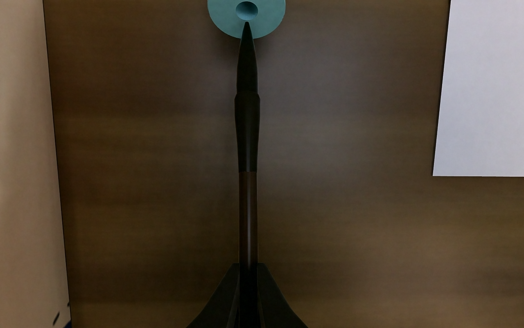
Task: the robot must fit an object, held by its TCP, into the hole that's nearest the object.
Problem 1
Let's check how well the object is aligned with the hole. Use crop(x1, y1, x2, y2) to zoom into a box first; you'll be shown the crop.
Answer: crop(200, 0, 300, 100)
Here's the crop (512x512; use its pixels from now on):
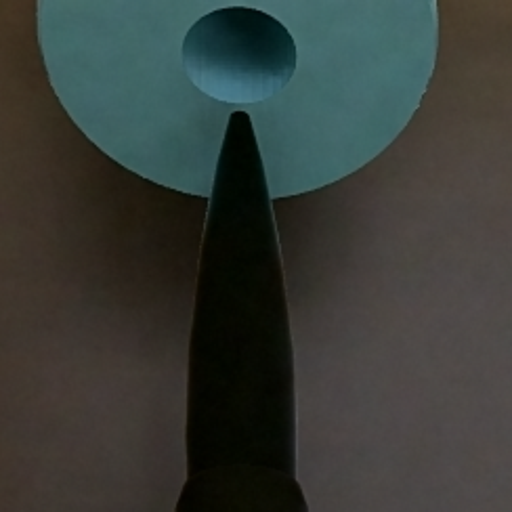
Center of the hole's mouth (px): (239, 57)
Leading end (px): (239, 112)
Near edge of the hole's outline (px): (238, 6)
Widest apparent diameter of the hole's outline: 115 px
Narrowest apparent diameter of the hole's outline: 96 px
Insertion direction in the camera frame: [-0.02, -0.96, 0.28]
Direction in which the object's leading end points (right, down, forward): [-0.02, -0.98, 0.19]
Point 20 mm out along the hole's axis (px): (240, 241)
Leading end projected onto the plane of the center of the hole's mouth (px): (239, 96)

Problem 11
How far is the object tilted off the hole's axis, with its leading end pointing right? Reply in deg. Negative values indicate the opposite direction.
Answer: 0

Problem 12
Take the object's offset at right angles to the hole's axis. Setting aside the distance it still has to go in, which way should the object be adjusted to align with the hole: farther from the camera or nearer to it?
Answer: Nearer

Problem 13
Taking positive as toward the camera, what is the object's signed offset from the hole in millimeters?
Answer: -4.4 mm

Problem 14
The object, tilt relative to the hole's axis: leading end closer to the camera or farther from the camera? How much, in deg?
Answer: Closer, 5°

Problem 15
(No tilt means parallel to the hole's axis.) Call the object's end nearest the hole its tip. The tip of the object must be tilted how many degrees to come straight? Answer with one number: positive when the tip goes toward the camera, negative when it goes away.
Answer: -5°
